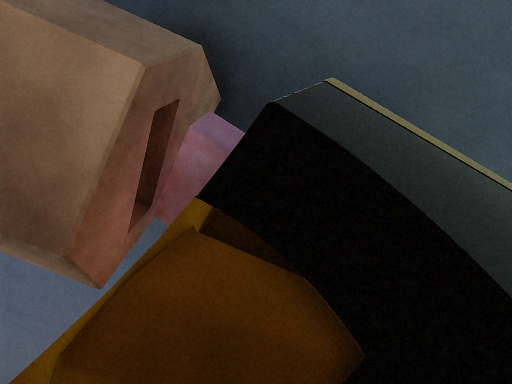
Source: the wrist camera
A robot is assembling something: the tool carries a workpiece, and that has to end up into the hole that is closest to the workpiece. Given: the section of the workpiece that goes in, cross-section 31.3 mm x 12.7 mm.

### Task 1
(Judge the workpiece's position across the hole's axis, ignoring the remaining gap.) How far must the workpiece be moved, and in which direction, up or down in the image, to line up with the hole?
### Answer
2.9 mm down
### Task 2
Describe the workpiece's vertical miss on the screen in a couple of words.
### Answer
Too far up
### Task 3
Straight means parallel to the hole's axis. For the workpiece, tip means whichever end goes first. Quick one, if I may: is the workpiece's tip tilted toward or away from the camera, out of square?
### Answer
Away
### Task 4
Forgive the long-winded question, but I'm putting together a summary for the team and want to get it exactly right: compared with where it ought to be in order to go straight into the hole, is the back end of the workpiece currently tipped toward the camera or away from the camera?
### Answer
Toward
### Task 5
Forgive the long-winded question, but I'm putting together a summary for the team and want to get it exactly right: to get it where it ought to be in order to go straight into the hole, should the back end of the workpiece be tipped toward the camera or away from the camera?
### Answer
Away
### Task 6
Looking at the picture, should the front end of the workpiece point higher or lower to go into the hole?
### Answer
lower
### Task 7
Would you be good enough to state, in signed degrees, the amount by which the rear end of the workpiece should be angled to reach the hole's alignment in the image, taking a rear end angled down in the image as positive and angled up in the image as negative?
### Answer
-10°
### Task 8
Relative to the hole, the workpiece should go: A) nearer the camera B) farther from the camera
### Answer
A
